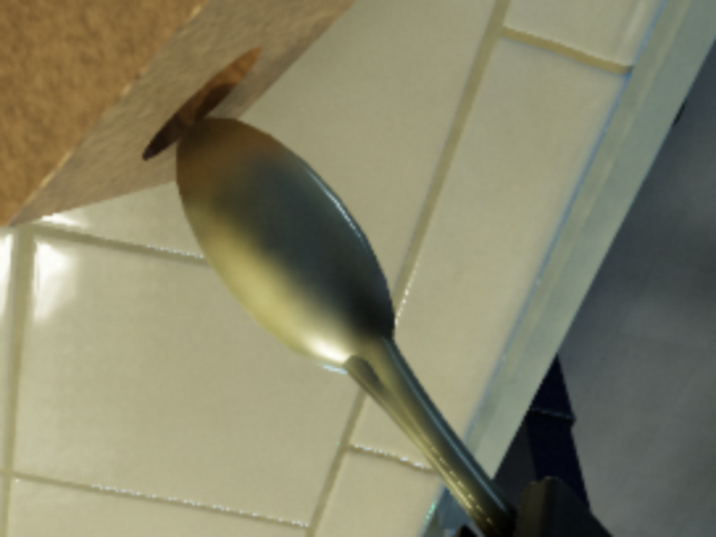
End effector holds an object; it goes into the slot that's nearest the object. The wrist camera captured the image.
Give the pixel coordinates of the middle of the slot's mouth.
(200, 105)
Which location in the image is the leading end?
(187, 126)
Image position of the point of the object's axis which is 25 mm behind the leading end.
(265, 225)
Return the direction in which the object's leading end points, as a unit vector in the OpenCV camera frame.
[-0.62, -0.78, 0.10]
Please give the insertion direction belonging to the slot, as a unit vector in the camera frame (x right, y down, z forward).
[-0.60, -0.79, 0.15]
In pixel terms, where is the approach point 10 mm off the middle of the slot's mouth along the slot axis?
(230, 146)
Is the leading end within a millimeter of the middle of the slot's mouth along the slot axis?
yes
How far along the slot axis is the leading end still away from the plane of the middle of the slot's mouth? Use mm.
0.1 mm
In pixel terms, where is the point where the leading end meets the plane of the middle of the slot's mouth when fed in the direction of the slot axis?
(187, 126)
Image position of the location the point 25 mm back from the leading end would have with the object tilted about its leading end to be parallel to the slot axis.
(261, 227)
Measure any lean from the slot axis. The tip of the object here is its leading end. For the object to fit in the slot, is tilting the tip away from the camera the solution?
Yes
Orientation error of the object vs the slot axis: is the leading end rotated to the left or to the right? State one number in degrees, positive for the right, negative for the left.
-2
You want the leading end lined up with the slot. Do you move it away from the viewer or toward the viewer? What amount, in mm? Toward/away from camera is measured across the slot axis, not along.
toward, 5.9 mm
